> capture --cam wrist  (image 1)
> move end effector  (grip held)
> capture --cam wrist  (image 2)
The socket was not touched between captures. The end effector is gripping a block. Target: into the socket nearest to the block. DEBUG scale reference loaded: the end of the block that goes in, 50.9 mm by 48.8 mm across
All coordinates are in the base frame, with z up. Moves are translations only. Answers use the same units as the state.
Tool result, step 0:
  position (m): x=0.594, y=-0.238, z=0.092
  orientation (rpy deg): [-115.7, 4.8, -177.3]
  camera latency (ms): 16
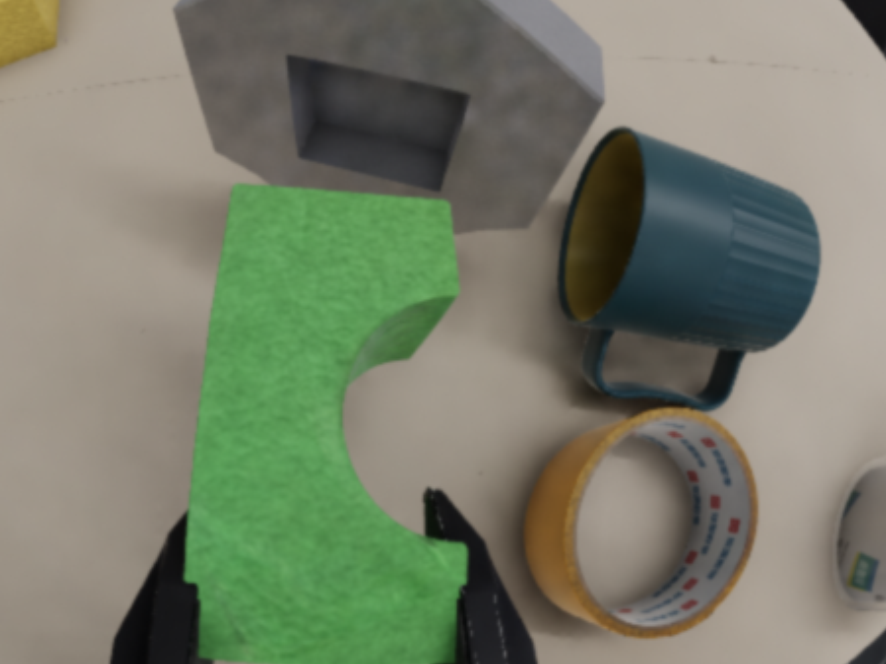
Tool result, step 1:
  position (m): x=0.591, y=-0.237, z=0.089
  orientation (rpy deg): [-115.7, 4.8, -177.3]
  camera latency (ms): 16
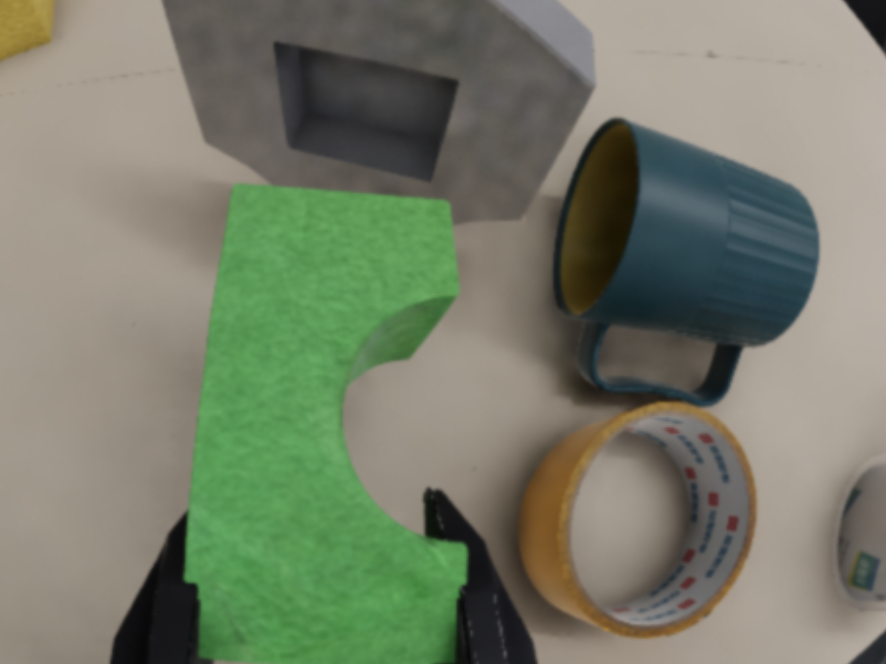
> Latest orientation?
[-115.7, 4.8, -177.3]

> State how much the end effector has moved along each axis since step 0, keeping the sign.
x=-0.003, y=0.001, z=-0.003
